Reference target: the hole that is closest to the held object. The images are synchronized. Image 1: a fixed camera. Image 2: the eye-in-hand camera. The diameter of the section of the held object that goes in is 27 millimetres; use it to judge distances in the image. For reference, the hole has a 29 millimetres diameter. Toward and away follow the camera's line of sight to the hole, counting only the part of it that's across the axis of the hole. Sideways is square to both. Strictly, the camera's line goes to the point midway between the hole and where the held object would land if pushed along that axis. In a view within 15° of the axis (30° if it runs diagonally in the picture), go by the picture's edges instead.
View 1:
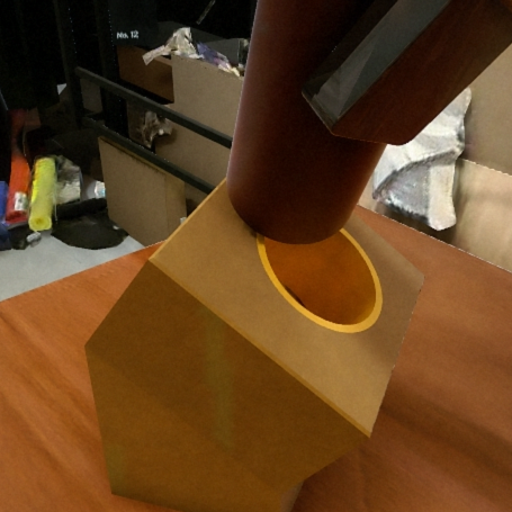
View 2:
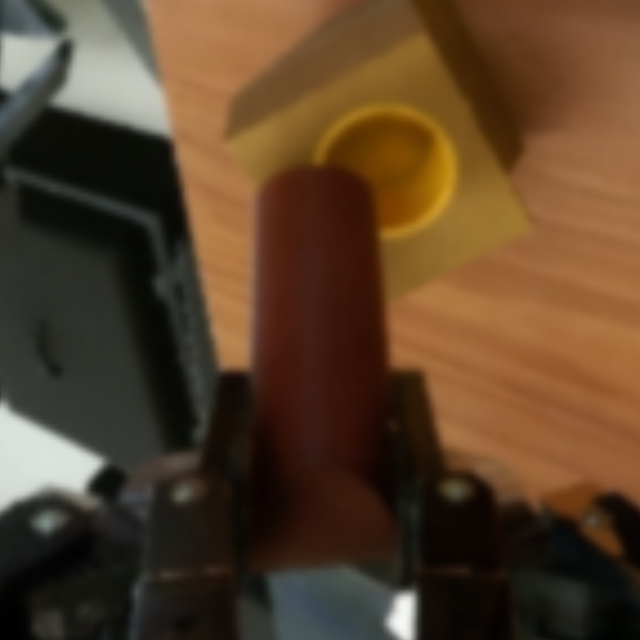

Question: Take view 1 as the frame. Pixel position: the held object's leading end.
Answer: (291, 187)
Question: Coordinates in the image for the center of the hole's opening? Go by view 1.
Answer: (322, 266)
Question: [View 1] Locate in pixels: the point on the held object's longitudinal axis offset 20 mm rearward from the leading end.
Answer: (312, 125)
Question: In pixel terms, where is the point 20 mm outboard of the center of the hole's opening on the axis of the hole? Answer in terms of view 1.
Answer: (383, 207)
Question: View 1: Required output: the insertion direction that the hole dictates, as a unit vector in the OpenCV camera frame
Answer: [-0.58, 0.51, 0.64]
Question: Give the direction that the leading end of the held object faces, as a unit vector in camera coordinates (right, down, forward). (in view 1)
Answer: [-0.22, 0.37, 0.90]
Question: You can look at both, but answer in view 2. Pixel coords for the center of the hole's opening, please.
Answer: (384, 173)
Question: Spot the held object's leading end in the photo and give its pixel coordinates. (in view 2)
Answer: (316, 203)
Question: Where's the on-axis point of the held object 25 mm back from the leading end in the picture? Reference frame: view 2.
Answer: (318, 302)
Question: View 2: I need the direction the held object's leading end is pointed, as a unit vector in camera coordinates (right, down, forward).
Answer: [-0.04, -0.72, 0.70]
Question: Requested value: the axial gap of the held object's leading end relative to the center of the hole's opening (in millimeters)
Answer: 7.0 mm
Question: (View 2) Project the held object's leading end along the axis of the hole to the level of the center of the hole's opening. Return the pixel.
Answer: (315, 190)
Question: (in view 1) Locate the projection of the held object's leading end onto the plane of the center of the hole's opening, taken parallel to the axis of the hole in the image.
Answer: (273, 207)
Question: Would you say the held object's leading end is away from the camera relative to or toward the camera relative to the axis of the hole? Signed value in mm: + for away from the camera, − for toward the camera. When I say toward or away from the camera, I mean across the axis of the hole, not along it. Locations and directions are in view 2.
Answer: 1.5
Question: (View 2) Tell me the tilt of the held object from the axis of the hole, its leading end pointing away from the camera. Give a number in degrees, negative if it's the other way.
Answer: -26.8
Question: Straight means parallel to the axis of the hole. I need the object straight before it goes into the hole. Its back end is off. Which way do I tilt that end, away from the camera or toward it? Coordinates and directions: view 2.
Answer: Toward the camera.
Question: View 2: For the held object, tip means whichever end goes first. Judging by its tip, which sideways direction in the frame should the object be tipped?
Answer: Left
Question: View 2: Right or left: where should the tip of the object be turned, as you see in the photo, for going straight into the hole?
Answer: left
